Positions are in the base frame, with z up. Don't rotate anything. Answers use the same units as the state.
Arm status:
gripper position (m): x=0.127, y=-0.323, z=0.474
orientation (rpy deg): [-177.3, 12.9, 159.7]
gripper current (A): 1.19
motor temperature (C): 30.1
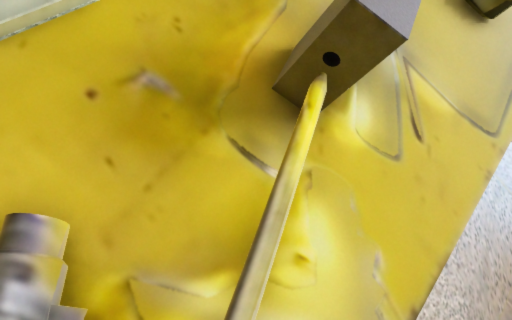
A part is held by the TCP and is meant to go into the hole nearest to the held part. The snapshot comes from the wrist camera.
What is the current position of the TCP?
x=0.127, y=-0.323, z=0.474
